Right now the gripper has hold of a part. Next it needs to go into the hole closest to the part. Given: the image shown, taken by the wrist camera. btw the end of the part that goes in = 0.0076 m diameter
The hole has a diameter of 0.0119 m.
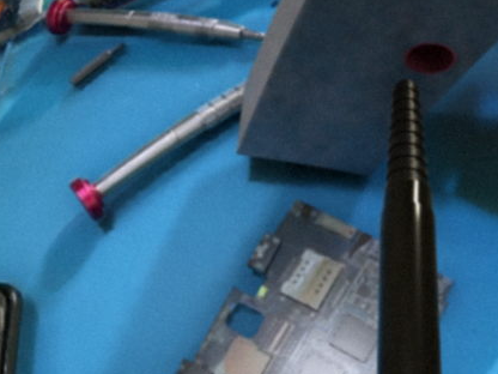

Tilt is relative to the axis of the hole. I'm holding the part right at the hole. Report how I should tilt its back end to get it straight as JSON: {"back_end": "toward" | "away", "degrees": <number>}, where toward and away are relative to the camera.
{"back_end": "away", "degrees": 9}
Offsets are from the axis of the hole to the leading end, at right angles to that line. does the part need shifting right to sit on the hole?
yes
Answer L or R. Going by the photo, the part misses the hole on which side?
L
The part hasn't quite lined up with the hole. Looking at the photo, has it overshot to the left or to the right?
It has overshot to the left.
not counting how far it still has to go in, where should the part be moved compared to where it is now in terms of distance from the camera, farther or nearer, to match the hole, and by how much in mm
nearer, 3.7 mm
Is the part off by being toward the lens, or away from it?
Away from the lens, 3.7 mm.
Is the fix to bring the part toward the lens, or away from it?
Toward the lens, 3.7 mm.
